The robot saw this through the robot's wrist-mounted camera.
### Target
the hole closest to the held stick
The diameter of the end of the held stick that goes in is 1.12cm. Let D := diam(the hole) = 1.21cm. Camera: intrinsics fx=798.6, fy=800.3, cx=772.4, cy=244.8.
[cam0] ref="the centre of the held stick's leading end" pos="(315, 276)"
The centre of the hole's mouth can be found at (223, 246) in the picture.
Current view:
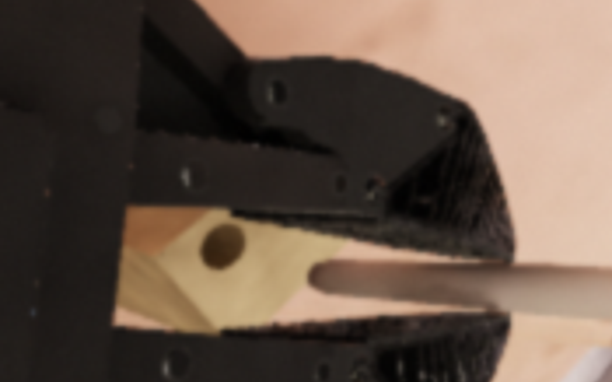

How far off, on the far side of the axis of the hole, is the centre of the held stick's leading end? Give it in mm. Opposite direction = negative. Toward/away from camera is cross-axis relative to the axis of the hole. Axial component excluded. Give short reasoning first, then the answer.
Leading end at (315, 276), hole at (223, 246)
Gap along the axis ≈ 26.4 mm
Pushed straight in, it lands at (232, 247)
Its miss has a component of 8.1 px to the far side
Scale that way ≈ 3.43 px/mm
Offset = 8.1 / 3.43 = 2.4 mm
So: 2.4

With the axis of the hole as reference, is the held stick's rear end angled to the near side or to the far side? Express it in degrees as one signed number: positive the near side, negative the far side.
-7

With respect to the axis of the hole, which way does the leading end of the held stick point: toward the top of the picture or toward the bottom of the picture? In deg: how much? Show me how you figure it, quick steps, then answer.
Leading end at (315, 276)
50 mm back along its center line: (515, 288)
If it were straight, that would be at (489, 336)
The difference has a component of 55.5 px toward the top of the picture
At about 4.37 px/mm, that's 55.5 / 4.37 = 12.7 mm
Its rear end leans asin(12.7 / 50) = 15° that way, so its leading end points toward the bottom of the picture
So: 15° down

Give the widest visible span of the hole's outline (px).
51

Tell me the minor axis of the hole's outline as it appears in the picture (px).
40

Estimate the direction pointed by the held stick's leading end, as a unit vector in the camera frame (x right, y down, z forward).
[-1.00, -0.05, 0.07]

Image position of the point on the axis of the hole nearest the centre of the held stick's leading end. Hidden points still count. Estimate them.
(307, 275)
